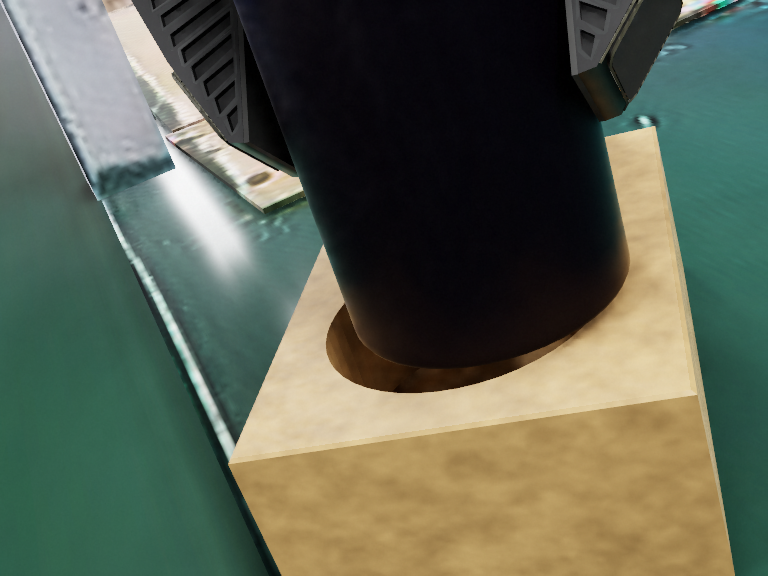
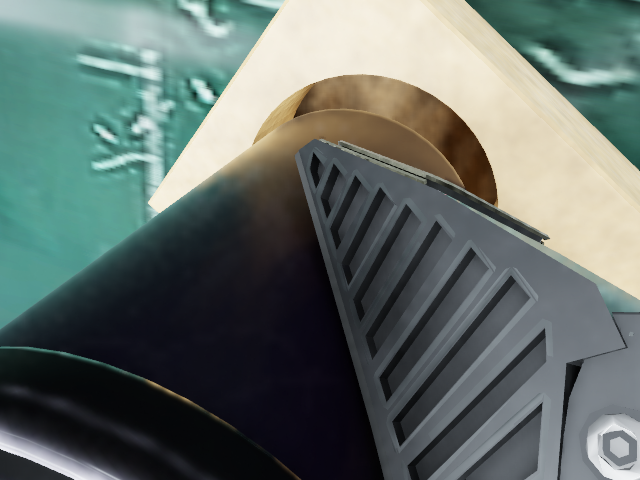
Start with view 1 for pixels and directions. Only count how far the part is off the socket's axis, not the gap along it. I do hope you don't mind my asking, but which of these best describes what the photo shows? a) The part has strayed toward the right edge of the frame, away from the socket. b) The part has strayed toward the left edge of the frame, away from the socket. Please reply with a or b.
a
